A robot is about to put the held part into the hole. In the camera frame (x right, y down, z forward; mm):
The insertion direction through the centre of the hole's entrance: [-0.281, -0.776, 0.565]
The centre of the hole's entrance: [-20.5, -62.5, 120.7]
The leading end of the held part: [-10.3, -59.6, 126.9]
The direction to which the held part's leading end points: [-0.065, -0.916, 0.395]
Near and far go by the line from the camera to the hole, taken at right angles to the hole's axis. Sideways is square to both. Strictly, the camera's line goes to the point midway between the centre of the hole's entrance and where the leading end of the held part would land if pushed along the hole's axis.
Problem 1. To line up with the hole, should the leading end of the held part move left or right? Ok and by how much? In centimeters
0.77 cm left
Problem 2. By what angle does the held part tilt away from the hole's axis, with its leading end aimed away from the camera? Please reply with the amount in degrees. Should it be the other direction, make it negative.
-9
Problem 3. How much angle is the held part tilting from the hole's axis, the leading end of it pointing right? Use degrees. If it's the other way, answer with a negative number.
15
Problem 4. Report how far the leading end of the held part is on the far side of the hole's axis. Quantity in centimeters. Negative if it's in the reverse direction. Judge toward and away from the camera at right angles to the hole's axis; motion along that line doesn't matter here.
0.94
